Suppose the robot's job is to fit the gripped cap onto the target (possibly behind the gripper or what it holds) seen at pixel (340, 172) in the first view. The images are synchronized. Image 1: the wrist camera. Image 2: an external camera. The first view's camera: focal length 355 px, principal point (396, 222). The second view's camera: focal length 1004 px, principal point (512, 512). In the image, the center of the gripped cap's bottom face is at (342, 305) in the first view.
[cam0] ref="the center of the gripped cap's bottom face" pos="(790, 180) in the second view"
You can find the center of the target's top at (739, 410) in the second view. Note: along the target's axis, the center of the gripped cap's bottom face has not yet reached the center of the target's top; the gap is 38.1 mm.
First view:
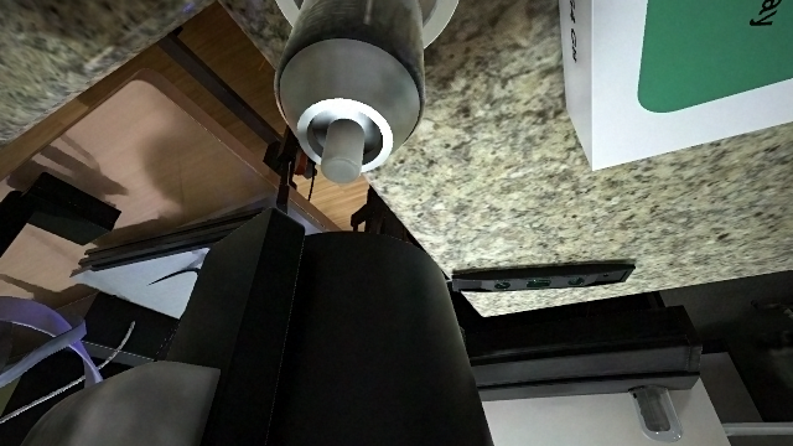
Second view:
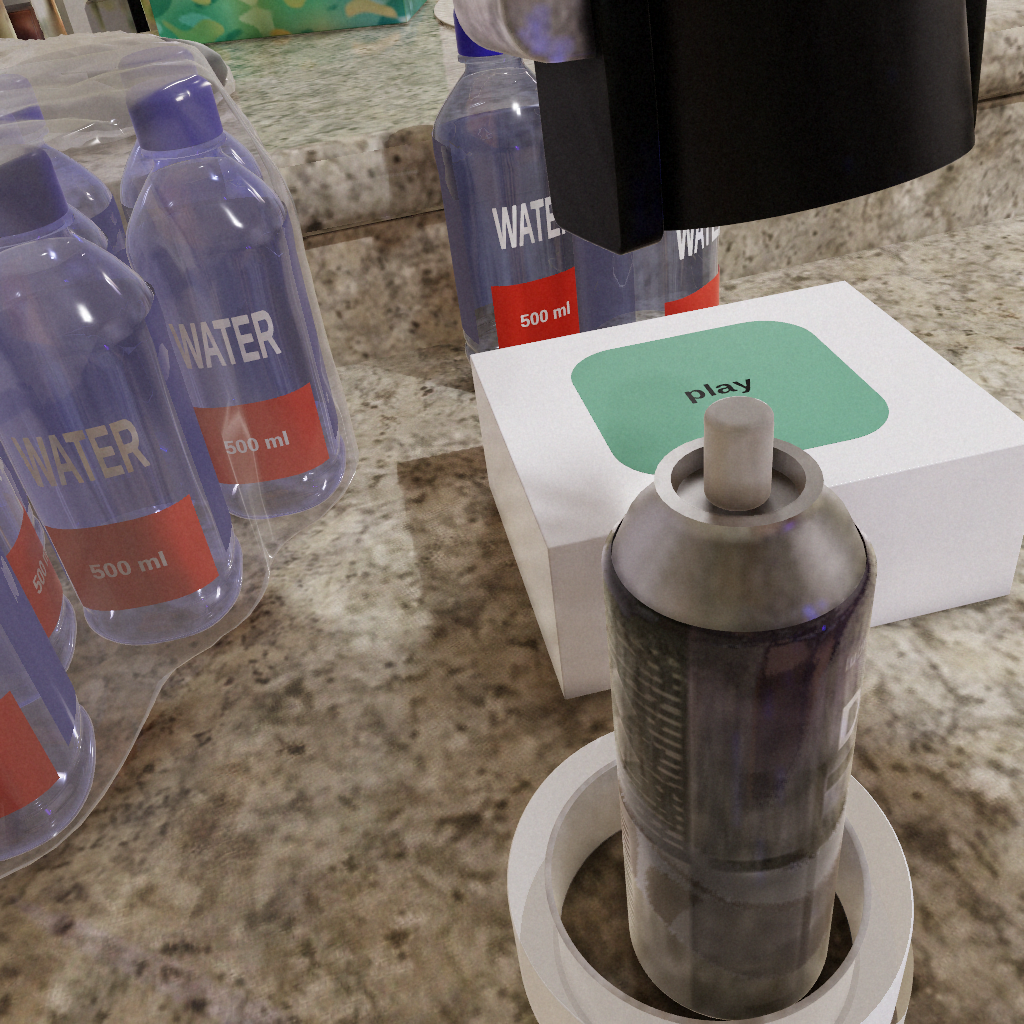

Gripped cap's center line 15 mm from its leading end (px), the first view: (344, 365)
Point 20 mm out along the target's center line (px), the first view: (331, 228)
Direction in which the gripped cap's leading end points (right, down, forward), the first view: [-0.14, -0.68, 0.72]
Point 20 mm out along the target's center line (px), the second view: (741, 303)
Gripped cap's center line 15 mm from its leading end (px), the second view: (775, 77)
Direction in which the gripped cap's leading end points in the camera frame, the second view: [0.26, 0.88, 0.40]
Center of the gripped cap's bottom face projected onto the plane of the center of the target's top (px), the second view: (779, 398)
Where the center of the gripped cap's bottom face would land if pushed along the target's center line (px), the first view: (356, 188)
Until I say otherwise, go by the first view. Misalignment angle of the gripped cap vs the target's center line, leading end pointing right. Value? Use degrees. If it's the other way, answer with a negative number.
-7
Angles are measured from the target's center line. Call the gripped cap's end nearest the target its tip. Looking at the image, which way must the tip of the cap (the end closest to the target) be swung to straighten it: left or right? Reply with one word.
right
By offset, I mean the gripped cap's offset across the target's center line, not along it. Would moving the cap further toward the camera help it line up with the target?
Yes
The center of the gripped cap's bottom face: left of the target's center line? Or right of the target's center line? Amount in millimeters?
5.3 mm right
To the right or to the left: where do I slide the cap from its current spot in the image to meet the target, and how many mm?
To the left, 5.3 mm
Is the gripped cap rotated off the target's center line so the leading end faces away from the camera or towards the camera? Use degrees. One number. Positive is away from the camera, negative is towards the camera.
+12
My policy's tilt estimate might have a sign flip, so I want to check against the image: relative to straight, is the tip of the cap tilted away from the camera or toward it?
The tip is tilted away from the camera.
